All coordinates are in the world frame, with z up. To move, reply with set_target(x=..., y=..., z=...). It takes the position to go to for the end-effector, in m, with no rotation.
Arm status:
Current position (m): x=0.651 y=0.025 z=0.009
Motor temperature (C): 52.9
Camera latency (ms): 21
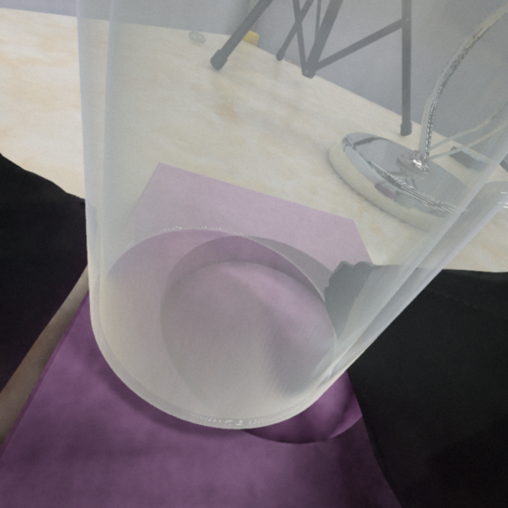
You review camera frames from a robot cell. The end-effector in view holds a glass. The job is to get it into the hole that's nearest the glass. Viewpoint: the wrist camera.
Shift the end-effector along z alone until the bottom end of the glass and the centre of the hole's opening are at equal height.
set_target(x=0.651, y=0.025, z=0.005)
